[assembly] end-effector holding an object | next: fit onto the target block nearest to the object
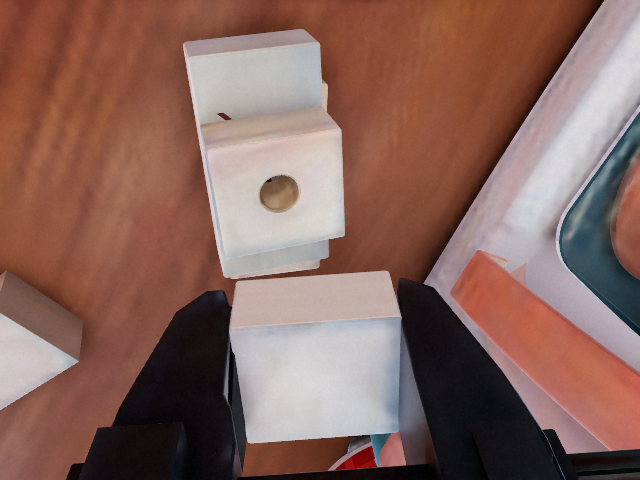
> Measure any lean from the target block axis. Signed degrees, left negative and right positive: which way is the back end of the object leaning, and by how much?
-11°
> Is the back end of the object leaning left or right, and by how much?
Left, 11°
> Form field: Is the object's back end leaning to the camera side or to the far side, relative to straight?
The back end leans 7° to the camera side.
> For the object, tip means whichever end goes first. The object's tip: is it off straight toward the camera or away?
Away, by 7°.
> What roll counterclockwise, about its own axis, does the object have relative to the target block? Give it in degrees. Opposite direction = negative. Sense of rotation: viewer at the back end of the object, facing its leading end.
-1
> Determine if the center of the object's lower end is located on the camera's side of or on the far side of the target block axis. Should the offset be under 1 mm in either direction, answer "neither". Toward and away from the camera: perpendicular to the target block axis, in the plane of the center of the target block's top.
Far side
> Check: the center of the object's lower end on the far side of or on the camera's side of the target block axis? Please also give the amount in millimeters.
Far side, 18 mm
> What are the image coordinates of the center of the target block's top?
(281, 196)
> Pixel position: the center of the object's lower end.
(316, 332)
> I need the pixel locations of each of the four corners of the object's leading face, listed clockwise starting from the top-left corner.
(235, 280), (389, 269), (388, 379), (251, 389)
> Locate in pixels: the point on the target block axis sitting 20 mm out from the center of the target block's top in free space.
(302, 241)
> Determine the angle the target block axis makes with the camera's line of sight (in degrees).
30°
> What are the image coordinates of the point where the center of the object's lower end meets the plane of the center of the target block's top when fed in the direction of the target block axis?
(287, 262)
